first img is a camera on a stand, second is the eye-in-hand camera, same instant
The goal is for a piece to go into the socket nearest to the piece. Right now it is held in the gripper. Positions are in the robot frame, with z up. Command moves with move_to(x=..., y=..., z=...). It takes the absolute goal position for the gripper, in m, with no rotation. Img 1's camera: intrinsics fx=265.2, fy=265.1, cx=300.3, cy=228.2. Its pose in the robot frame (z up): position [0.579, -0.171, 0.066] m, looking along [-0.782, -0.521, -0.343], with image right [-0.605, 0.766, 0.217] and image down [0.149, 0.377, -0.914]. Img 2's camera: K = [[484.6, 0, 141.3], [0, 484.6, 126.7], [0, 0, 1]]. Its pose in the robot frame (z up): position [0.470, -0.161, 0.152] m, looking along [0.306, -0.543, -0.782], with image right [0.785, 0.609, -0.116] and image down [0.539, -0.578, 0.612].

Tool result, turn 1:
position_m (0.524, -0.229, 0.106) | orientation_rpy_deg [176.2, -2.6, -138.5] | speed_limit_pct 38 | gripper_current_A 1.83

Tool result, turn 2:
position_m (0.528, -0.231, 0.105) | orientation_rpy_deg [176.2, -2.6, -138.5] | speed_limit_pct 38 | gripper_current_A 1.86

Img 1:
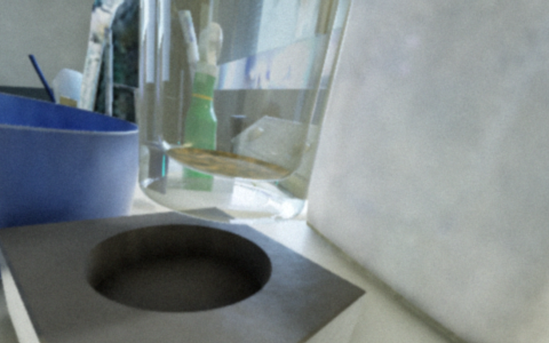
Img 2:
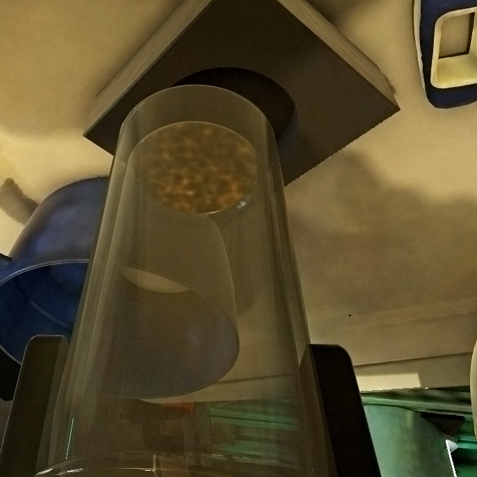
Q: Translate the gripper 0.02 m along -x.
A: move_to(x=0.508, y=-0.231, z=0.105)

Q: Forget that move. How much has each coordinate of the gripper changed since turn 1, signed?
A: (0.004, -0.002, -0.001)
